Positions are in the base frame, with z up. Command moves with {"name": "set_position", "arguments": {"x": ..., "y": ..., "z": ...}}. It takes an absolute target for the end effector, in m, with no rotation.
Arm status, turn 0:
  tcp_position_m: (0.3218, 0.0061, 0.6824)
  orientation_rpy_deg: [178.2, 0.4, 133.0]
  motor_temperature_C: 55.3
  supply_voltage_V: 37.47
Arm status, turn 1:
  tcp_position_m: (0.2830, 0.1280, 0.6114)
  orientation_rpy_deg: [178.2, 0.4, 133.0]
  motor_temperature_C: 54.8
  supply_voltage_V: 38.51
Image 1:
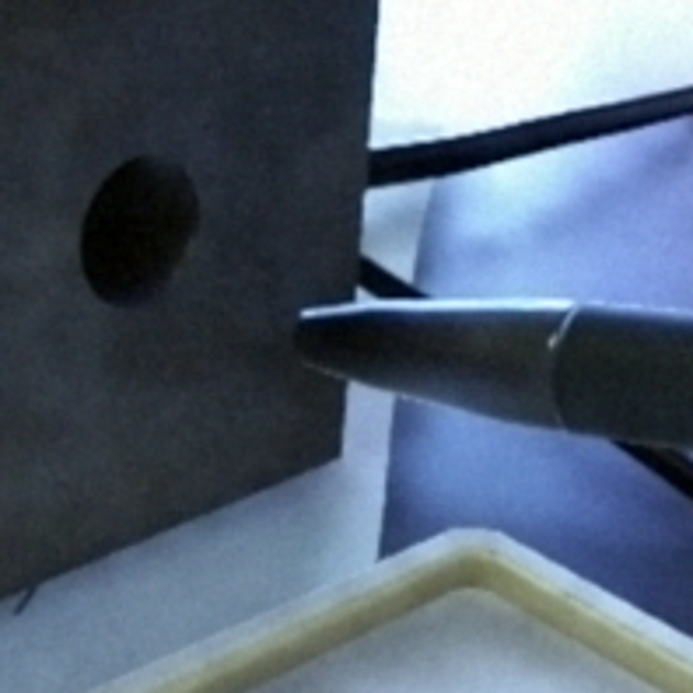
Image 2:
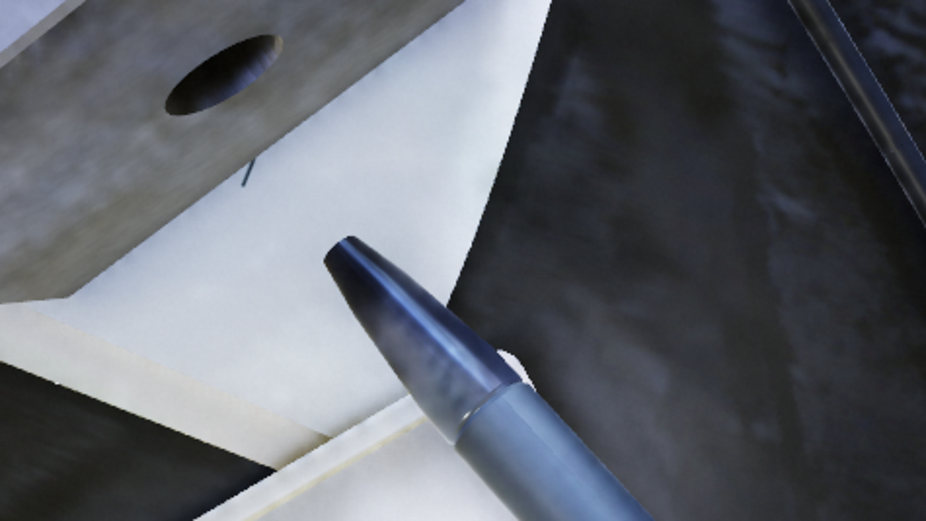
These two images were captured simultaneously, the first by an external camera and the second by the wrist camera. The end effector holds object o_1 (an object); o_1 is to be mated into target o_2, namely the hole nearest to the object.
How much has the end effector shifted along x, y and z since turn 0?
(-0.0388, 0.1219, -0.0710)
